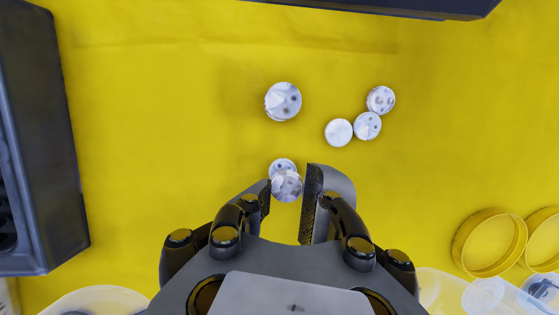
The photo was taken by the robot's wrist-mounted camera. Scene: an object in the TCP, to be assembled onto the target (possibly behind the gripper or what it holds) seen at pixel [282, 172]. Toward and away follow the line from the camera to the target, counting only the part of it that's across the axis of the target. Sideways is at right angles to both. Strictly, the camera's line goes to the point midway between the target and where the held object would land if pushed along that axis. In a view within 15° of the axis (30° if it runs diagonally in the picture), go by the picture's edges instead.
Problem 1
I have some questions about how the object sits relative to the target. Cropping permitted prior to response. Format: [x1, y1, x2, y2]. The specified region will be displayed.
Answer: [240, 130, 340, 230]
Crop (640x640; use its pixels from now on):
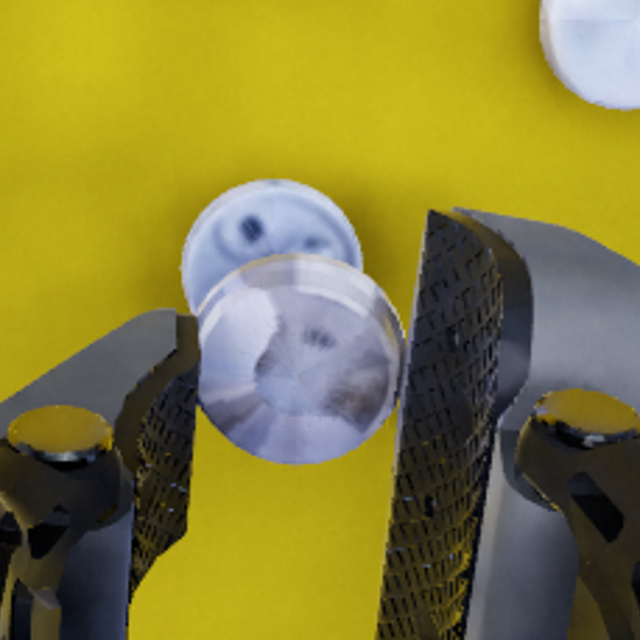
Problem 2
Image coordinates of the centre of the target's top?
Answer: (273, 272)
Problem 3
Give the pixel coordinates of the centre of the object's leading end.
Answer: (296, 351)
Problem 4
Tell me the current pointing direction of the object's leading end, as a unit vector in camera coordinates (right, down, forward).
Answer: [0.03, -0.31, 0.95]
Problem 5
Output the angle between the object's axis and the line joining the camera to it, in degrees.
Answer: 26°
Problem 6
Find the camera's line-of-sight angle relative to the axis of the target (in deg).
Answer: 19°
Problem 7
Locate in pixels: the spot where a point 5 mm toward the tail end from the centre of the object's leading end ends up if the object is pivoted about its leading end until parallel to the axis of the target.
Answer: (303, 367)
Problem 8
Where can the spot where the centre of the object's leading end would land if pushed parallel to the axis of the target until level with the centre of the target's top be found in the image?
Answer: (264, 279)
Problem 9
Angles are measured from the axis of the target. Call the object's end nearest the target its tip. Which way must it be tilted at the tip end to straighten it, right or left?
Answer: left
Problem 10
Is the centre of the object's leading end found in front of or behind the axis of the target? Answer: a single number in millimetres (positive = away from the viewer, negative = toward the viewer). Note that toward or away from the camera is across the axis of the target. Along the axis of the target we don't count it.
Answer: 0.3
